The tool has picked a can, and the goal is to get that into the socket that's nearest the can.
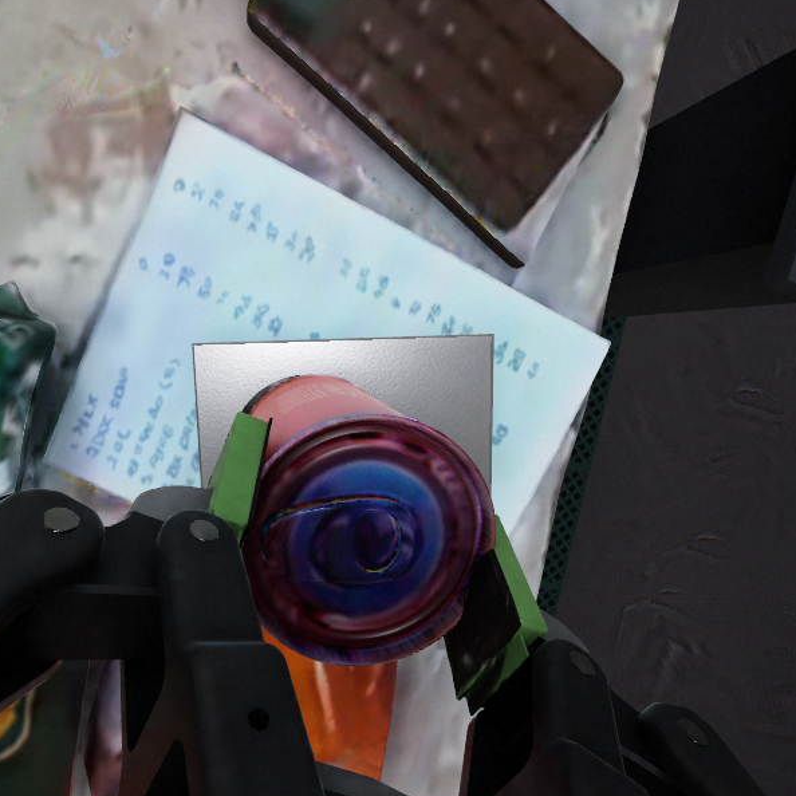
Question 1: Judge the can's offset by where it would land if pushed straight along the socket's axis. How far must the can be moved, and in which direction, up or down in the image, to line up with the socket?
1.4 mm down
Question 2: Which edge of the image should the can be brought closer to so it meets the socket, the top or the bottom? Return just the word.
bottom
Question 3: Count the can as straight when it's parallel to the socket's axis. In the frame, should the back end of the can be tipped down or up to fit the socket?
up
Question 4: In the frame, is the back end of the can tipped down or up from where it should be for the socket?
down
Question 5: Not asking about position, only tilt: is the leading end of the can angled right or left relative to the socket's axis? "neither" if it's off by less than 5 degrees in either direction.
neither
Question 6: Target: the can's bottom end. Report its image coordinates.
x=316, y=449
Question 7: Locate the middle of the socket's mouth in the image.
x=307, y=450
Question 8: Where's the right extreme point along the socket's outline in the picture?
x=382, y=449
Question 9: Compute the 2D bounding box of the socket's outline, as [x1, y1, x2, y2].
[230, 374, 382, 523]
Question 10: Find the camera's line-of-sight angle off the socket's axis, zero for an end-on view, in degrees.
12
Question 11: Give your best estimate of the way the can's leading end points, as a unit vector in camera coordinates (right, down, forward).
[-0.12, -0.17, 0.98]
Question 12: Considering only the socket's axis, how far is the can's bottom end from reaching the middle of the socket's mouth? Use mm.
Can't tell exactly from nearly end-on: roughly 0 to 16 mm. A side view would help.
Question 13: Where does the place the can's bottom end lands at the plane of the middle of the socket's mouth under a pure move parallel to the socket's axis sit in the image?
x=314, y=446
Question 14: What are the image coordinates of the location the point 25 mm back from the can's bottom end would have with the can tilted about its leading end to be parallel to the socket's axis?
x=325, y=464
